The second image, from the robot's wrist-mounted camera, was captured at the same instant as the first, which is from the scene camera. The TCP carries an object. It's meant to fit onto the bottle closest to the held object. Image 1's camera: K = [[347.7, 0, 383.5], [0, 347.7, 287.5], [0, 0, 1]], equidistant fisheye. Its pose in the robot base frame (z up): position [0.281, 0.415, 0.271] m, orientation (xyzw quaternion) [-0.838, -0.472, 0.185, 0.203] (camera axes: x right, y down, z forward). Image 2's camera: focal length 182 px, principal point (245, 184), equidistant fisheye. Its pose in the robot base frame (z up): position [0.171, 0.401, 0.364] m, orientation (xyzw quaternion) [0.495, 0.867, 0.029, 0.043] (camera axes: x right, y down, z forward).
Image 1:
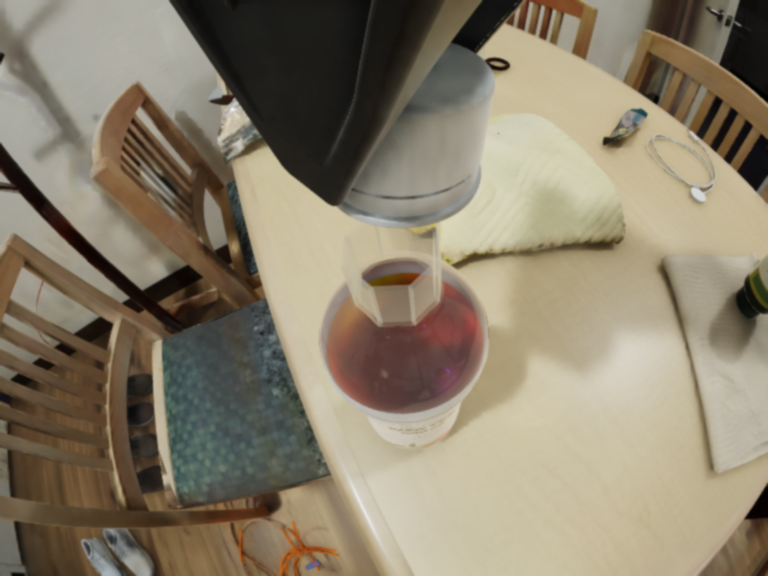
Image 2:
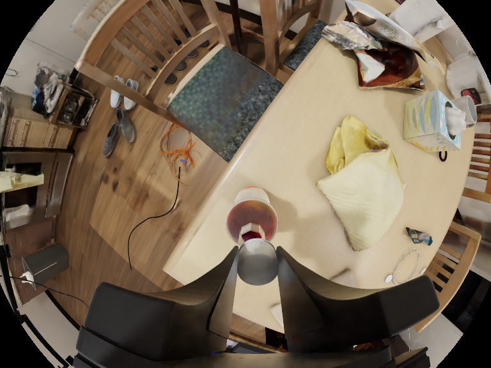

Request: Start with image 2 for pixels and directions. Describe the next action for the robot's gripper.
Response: Swing the object's back end 4 degrees closer to the camera, pivoting on its leading end. Move the object 5.0 mm left and 2.5 mm closer to the camera. Then guide it straight on.

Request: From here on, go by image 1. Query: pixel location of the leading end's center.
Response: (401, 169)

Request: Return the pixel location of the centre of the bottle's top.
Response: (390, 247)

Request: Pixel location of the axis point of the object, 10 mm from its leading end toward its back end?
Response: (400, 128)

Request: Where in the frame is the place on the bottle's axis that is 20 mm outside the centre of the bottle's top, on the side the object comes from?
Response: (379, 187)

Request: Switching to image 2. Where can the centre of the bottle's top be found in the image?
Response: (251, 241)

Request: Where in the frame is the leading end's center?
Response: (257, 254)

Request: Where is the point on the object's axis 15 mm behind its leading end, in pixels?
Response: (257, 264)

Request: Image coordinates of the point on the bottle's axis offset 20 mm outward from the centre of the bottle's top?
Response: (251, 251)

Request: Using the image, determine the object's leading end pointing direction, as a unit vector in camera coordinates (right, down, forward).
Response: [0.04, -0.17, 0.99]

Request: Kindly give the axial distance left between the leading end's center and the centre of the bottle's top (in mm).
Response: 21.9

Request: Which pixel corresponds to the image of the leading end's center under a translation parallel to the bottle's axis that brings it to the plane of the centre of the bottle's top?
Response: (256, 244)

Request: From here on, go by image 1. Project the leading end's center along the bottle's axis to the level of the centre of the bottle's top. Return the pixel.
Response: (408, 236)
